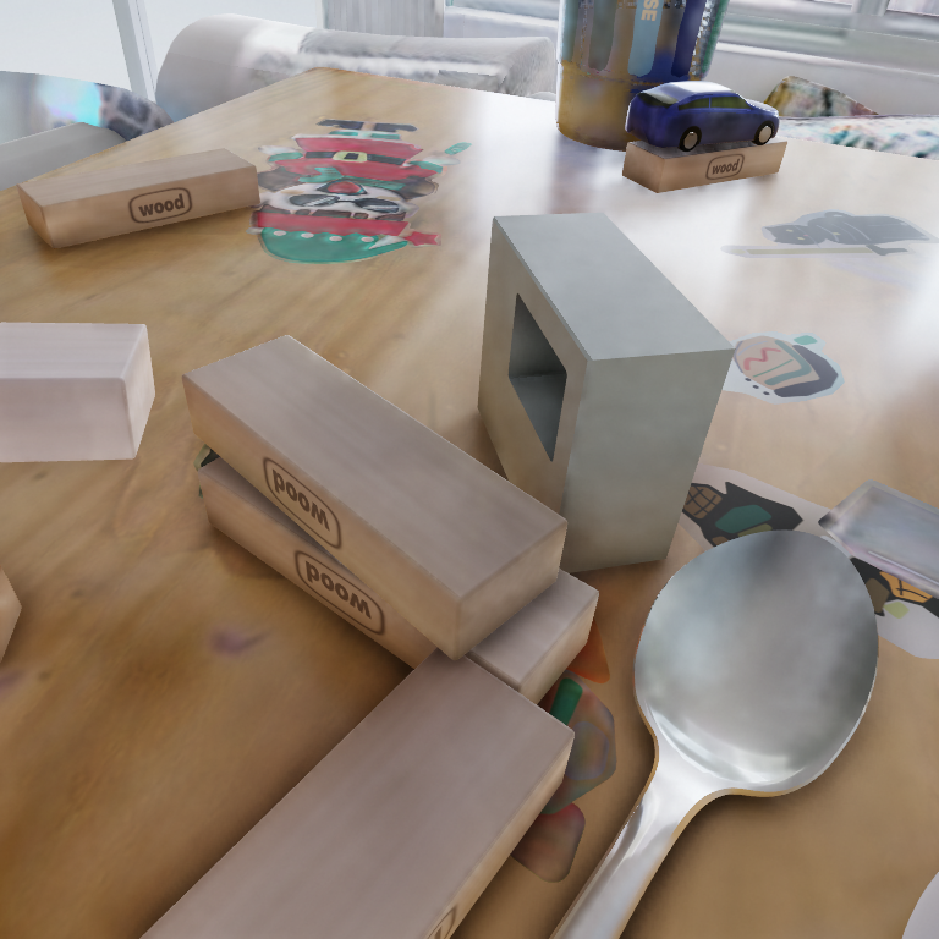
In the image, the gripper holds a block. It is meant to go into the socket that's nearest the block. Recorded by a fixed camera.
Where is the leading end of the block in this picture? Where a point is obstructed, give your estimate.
[141, 388]
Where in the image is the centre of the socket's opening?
[534, 374]
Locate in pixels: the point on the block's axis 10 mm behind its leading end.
[77, 388]
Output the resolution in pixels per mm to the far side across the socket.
1.7
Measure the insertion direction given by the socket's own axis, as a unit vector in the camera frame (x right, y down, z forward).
[0.97, -0.11, 0.22]
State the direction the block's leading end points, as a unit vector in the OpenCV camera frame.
[0.97, -0.03, 0.23]
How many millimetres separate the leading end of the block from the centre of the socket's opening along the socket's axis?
70 mm
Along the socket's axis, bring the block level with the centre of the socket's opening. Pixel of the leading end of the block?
[531, 357]
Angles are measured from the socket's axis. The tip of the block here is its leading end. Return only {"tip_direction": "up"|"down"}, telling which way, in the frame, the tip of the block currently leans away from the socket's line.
{"tip_direction": "down"}
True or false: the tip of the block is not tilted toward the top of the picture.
True
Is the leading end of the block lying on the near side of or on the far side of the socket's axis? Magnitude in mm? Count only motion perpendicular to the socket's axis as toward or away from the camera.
1 mm to the far side
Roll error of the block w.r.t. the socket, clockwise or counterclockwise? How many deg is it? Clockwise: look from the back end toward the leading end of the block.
9 degrees counterclockwise
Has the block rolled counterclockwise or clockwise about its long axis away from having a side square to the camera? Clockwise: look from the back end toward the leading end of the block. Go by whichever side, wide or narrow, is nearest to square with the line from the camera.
clockwise
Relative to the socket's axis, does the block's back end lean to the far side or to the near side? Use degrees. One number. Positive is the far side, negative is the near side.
0
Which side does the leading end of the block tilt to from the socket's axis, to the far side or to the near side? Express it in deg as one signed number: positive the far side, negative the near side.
0
